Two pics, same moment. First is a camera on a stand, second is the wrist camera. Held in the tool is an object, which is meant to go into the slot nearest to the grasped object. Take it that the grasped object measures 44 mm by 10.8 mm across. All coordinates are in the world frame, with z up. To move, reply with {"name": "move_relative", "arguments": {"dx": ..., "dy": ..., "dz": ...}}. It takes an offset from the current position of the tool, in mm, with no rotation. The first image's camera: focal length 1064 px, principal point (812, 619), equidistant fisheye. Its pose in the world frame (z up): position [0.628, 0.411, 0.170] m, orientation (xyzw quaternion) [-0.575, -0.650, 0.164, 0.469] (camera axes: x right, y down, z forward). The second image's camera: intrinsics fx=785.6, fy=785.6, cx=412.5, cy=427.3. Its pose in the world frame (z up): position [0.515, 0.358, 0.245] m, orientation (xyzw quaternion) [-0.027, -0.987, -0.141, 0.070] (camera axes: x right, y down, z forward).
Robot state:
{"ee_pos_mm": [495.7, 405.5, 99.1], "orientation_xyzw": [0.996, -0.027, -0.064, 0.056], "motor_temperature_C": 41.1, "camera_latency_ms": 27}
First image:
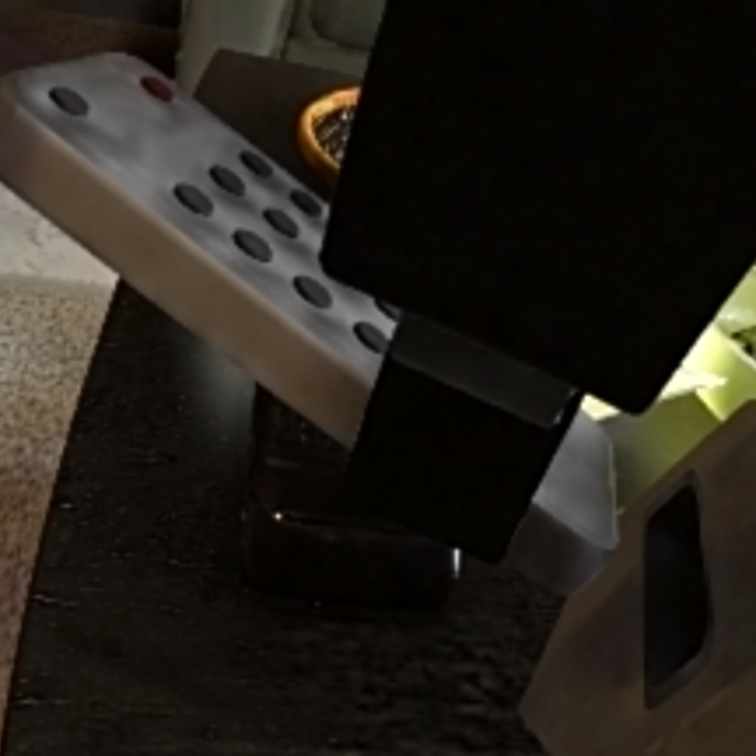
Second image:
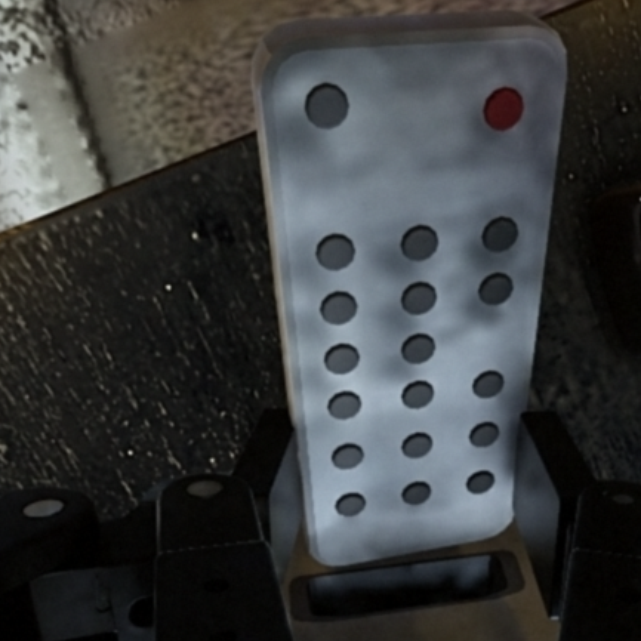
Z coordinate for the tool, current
99.1 mm
